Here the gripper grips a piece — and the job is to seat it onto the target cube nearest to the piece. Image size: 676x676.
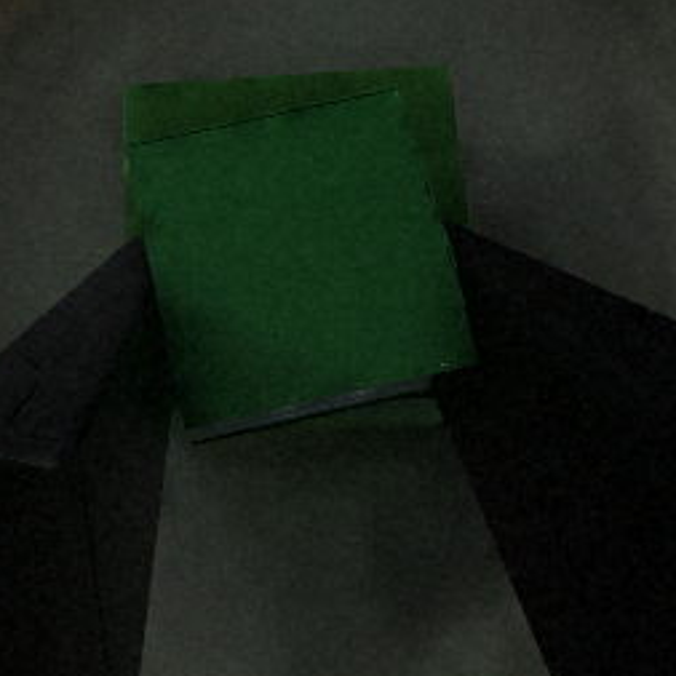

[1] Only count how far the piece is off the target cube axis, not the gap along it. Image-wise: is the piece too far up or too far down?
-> Too far down
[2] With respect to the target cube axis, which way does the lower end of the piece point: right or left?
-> left
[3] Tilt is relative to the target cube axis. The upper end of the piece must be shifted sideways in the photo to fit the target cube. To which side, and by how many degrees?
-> Left, 4.0°
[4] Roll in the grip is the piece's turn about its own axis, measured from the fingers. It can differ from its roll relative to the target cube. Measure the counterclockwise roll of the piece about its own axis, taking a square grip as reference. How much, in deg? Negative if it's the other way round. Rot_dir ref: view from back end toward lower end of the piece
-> 9.5
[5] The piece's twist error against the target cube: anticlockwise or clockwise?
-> The twist error is anticlockwise.
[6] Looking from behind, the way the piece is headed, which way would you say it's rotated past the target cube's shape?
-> Counterclockwise.
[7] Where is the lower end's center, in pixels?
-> (278, 306)
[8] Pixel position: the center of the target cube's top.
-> (294, 227)
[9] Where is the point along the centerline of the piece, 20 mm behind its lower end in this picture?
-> (290, 271)
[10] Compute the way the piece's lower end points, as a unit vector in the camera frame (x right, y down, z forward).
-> [0.03, 0.31, 0.95]
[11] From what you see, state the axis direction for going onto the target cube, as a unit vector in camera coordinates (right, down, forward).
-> [0.10, 0.32, 0.94]
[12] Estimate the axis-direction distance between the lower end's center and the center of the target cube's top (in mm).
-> 3.6 mm
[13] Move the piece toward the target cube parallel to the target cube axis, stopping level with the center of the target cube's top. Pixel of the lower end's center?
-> (278, 311)
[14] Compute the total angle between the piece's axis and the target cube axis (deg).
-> 4.0°
